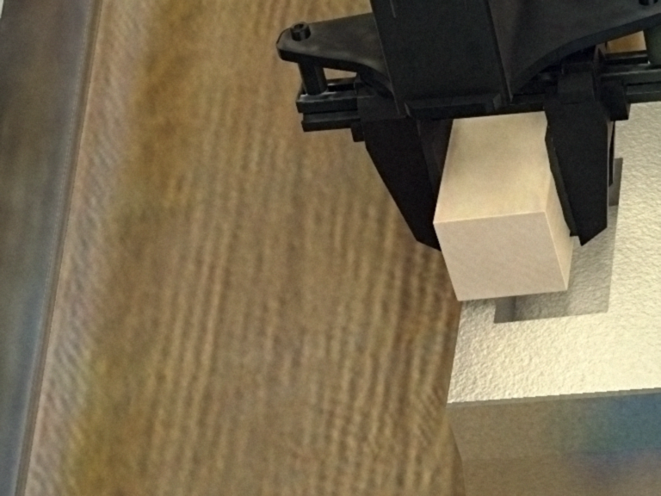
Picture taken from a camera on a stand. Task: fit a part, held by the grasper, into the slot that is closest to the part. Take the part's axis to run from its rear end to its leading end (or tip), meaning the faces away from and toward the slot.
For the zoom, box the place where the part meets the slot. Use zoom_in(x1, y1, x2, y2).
zoom_in(340, 100, 630, 390)
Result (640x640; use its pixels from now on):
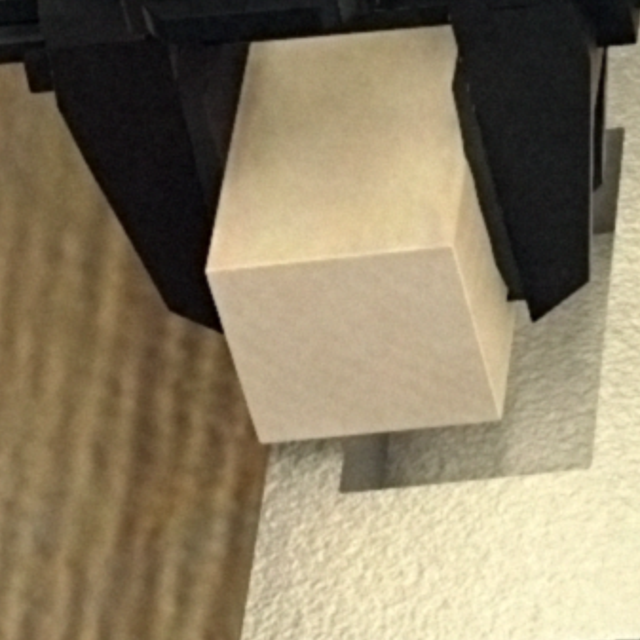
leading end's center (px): (406, 265)
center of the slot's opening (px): (485, 305)
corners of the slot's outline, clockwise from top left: (388, 150), (625, 126), (590, 473), (338, 493)
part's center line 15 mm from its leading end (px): (381, 173)
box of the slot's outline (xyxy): [338, 126, 625, 493]
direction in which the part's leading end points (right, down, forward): [0.25, 0.74, 0.63]
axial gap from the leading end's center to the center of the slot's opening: 5.8 mm
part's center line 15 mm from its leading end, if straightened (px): (382, 174)
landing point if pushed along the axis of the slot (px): (416, 299)
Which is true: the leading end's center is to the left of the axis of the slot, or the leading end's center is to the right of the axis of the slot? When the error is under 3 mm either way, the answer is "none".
left
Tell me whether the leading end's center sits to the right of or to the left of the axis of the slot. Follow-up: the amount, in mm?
8.1 mm left
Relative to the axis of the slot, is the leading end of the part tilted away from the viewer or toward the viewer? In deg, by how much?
0°
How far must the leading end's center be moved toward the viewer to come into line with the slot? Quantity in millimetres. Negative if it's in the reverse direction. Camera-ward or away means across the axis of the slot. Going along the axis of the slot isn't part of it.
4.5
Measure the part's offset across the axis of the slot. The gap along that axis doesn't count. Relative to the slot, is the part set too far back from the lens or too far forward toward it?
Too far back from the lens, 4.5 mm.
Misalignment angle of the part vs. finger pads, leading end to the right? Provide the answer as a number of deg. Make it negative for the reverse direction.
1
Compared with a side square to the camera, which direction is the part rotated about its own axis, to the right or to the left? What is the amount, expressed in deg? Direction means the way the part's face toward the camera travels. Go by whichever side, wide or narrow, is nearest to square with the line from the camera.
16° left
